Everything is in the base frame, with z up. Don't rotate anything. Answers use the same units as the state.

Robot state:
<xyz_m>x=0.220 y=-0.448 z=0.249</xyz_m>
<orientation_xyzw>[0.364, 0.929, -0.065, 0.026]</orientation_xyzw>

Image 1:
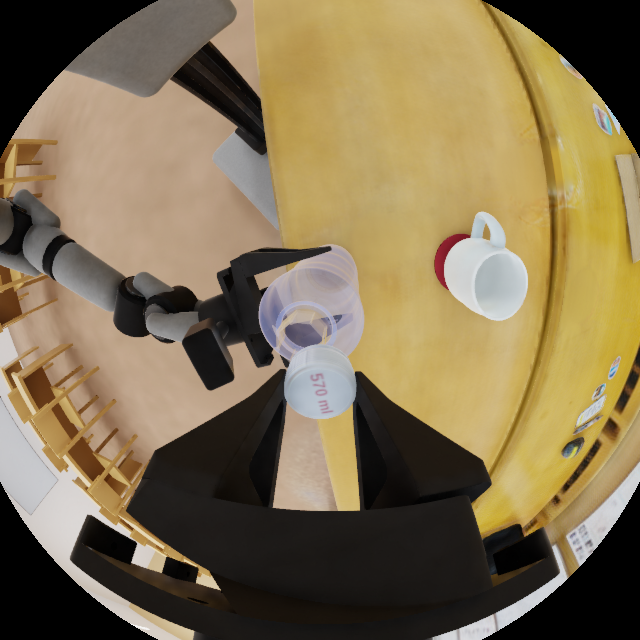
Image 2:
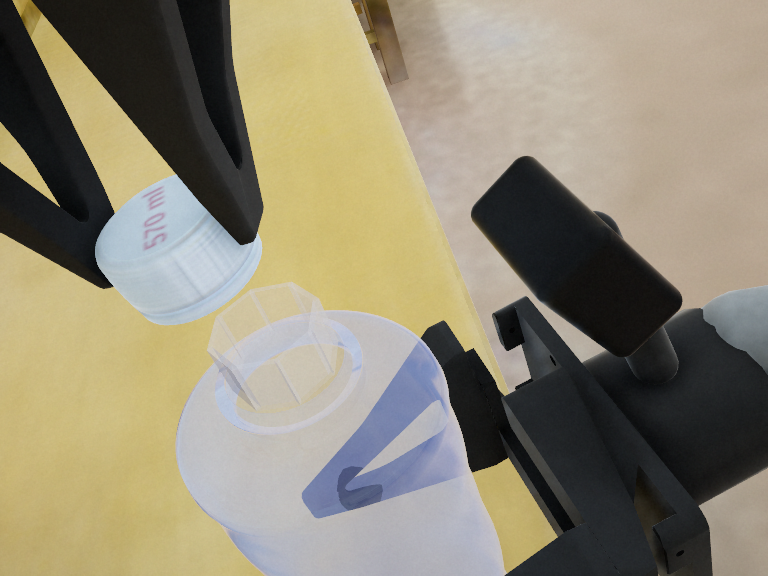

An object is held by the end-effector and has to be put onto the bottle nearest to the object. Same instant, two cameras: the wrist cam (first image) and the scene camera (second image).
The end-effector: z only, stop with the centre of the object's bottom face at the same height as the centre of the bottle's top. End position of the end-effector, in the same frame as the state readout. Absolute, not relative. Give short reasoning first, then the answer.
Now at x=0.220 y=-0.448 z=0.249
Move by x=0.000 y=0.000 z=-0.010
x: 0.220 + 0.000 = 0.220
y: -0.448 + 0.000 = -0.448
z: 0.249 - 0.010 = 0.239
So: x=0.220 y=-0.448 z=0.239
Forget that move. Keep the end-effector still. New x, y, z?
x=0.220 y=-0.448 z=0.249
